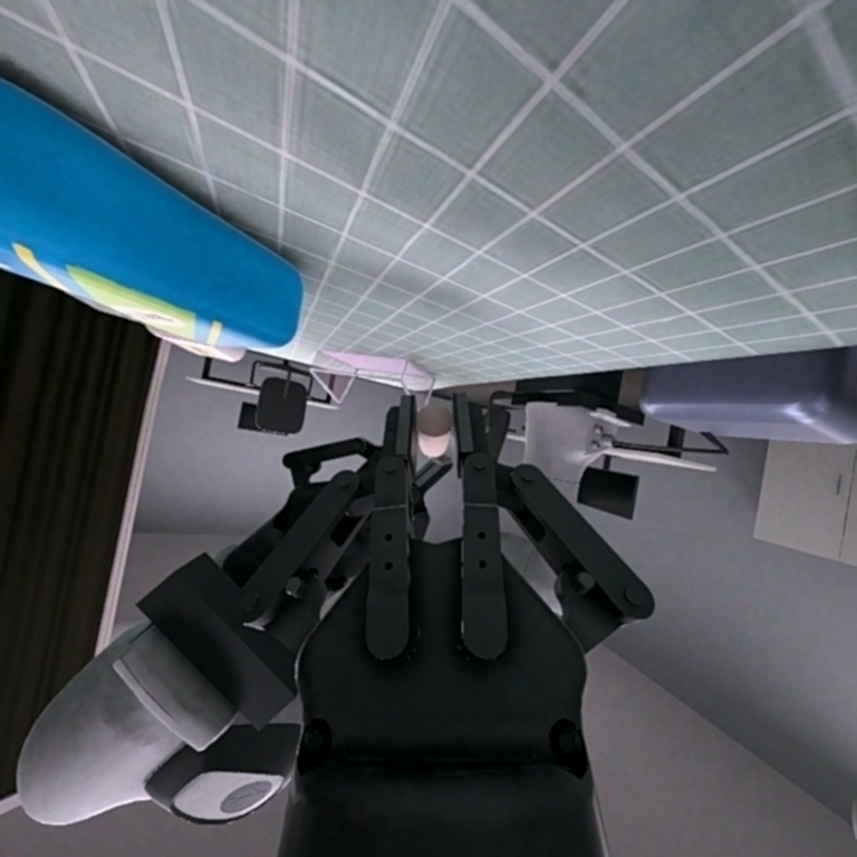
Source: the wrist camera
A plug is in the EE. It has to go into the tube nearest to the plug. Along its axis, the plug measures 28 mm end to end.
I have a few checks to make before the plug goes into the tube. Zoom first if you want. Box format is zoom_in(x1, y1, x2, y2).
zoom_in(370, 380, 490, 500)
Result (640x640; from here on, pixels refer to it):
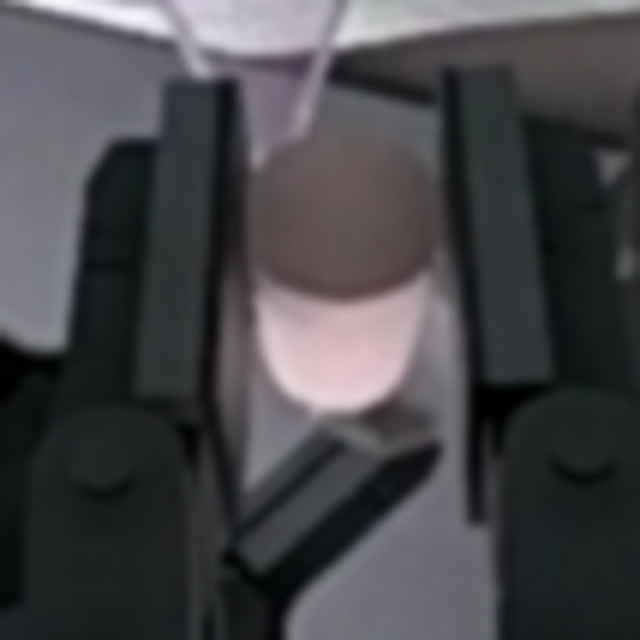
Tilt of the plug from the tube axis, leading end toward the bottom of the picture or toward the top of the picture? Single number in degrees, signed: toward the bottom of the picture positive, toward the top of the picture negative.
31
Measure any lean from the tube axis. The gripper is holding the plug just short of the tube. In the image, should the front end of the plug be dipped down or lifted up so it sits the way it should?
up
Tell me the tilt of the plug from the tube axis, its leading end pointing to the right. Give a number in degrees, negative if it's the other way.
4
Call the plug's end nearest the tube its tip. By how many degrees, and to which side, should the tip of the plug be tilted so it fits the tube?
4° to the left
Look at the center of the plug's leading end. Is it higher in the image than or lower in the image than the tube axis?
higher
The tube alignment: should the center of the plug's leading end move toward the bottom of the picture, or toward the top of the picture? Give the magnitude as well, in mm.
2.4 mm down
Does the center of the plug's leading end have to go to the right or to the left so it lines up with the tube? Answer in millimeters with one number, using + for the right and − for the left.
6.2
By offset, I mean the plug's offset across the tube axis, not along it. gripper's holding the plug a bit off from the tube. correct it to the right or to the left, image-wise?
to the right
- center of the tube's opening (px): (388, 365)
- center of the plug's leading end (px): (337, 346)
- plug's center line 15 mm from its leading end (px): (340, 277)
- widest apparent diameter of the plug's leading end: 145 px
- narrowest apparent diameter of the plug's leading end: 128 px
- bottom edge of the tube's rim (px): (388, 441)
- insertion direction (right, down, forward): [-0.09, 0.00, 1.00]
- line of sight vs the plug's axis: 28°
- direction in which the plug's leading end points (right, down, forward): [0.00, 0.51, 0.86]
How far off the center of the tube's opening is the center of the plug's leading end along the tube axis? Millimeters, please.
Hard to tell when looking along the axis: probably 3 to 23 mm. A look from the side would help.
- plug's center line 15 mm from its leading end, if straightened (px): (353, 355)
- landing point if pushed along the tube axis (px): (332, 344)
